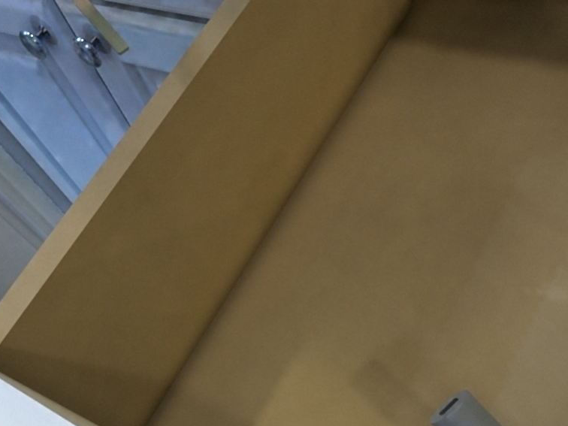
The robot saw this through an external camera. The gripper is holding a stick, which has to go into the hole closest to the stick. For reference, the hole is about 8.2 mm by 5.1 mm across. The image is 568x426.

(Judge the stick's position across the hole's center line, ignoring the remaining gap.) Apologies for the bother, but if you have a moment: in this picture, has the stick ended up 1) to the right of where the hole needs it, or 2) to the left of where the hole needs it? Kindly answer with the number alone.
1
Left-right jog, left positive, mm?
2.9 mm
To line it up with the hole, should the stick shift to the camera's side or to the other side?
the camera's side
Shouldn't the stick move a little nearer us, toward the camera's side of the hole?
Yes
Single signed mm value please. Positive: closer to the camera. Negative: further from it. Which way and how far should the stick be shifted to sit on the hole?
4.7
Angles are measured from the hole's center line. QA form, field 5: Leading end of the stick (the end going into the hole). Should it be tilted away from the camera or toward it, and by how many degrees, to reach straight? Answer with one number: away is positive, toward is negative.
5.5°
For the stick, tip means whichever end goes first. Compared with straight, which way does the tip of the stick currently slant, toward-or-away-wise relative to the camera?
Toward the camera
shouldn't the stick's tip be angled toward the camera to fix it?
no
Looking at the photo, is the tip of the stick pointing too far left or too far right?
It's pointing too far left.
